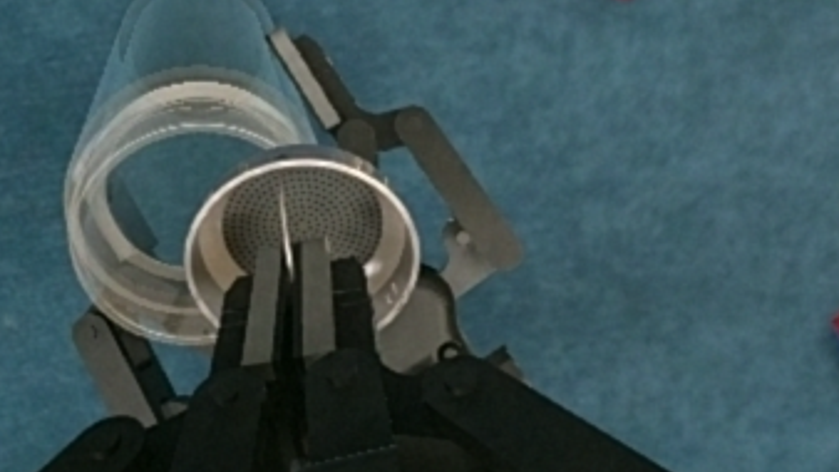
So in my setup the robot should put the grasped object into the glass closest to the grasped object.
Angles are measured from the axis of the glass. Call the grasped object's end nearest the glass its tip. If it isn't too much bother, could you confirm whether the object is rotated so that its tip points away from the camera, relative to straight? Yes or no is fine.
No
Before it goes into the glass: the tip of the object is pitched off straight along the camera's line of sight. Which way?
Toward the lens
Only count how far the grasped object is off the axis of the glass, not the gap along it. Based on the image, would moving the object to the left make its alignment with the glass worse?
No
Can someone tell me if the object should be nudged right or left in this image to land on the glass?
It should be nudged left.
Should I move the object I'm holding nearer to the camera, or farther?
I should move it farther.
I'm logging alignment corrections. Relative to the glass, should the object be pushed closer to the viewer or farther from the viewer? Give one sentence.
It should be pushed farther from the viewer.
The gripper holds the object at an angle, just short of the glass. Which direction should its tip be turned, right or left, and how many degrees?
Left, 7.5 degrees
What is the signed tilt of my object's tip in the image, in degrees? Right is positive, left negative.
7.5°
